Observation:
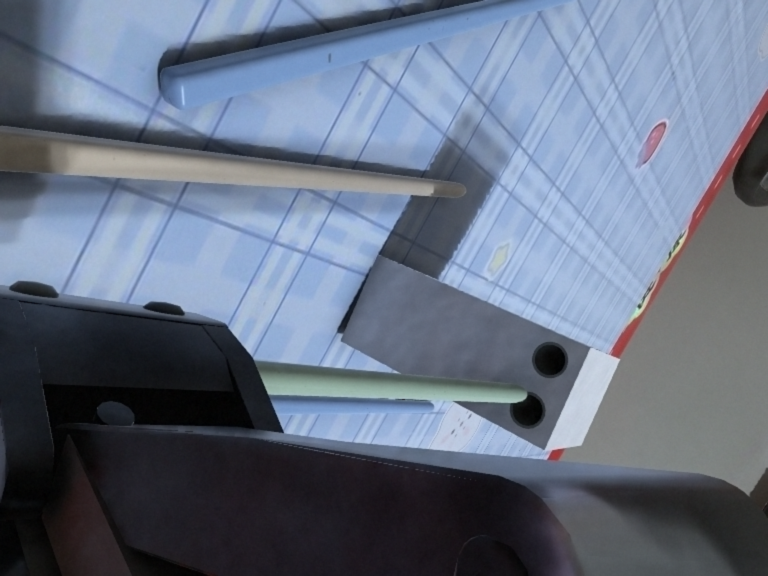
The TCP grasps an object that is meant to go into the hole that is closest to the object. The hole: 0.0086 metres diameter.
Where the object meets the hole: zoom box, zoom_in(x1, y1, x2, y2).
zoom_in(460, 350, 560, 450)
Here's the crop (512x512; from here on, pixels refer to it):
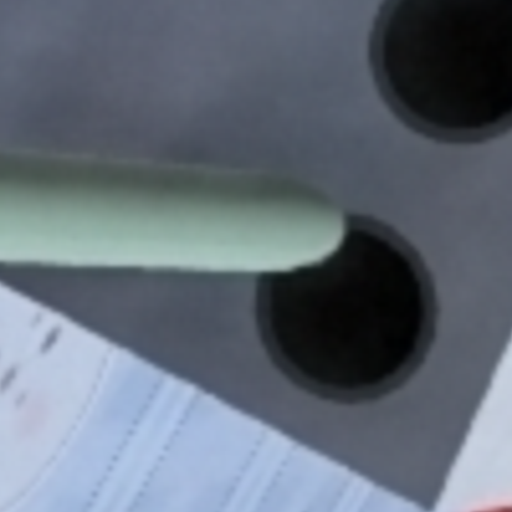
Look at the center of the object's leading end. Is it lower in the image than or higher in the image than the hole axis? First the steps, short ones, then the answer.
Leading end at (335, 225), hole at (345, 307)
Gap along the axis ≈ 2.0 mm
Pushed straight in, it lands at (345, 226)
Its miss has a component of 81.0 px toward the top of the picture
Scale that way ≈ 18.37 px/mm
Offset = 81.0 / 18.37 = 4.4 mm
Final answer: higher
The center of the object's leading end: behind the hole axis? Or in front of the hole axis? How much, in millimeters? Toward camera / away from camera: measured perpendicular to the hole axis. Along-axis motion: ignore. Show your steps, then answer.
Leading end at (335, 225), hole at (345, 307)
Gap along the axis ≈ 2.0 mm
Pushed straight in, it lands at (345, 226)
Its miss has a component of 1.9 px away from the viewer
Scale that way ≈ 17.78 px/mm
Offset = 1.9 / 17.78 = 0.1 mm
Final answer: 0.1 mm behind
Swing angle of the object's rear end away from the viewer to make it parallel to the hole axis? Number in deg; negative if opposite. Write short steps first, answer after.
Leading end at (335, 225)
10 mm back along its center line: (225, 218)
If it were straight, that would be at (278, 220)
The difference has a component of 55.9 px away from the viewer
At about 18.41 px/mm, that's 55.9 / 18.41 = 3.0 mm
Its rear end leans asin(3.0 / 10) = 17° that way, so its leading end points toward the viewer
Final answer: -17
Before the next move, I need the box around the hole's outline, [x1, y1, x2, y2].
[268, 228, 423, 387]
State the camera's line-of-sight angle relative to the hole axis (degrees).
17
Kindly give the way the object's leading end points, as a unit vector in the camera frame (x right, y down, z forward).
[0.72, 0.14, 0.68]
